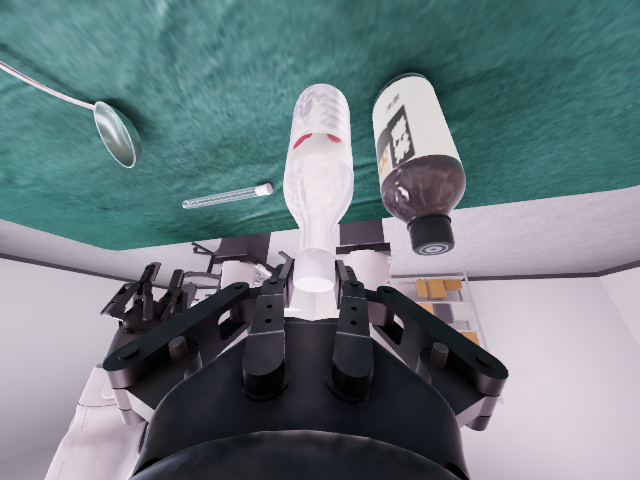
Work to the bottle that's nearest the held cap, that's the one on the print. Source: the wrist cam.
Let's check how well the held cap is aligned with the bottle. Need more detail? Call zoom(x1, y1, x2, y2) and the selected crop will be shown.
zoom(260, 210, 360, 310)
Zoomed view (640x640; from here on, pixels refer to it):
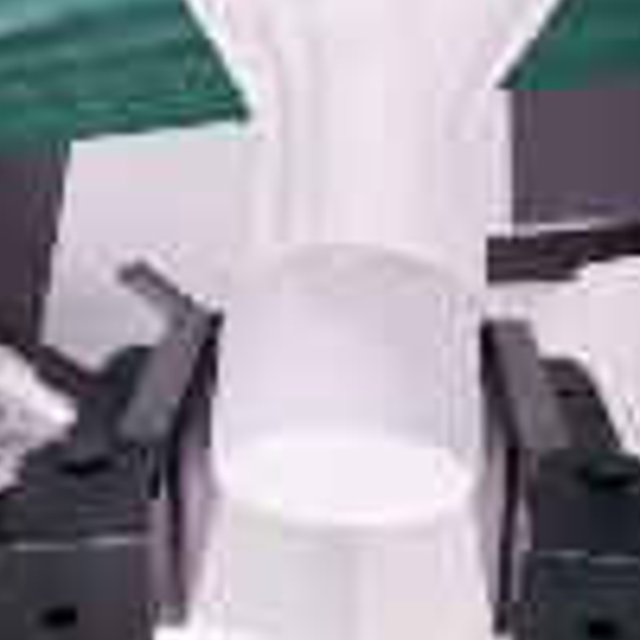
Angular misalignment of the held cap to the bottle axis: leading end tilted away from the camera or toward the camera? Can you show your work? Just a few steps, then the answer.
If it were straight, the held cap would be seen about 71° from end-on
It's seen about 61° from end-on
Its back end leans 71 - 61 = 10° toward the camera, so its leading end points away from the camera
So: away
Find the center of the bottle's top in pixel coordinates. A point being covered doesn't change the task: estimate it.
[355, 277]
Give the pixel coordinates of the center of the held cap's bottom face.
[352, 315]
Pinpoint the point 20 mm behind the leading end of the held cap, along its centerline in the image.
[345, 466]
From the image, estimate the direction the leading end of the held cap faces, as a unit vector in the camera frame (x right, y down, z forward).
[0.02, -0.82, 0.57]
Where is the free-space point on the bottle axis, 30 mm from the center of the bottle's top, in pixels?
[345, 516]
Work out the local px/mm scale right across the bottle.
7.8
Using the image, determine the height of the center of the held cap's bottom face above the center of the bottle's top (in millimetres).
5.3 mm
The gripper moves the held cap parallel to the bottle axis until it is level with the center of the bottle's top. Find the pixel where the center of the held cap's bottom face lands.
[354, 276]
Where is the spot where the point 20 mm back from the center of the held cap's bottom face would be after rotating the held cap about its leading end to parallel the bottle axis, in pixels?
[345, 474]
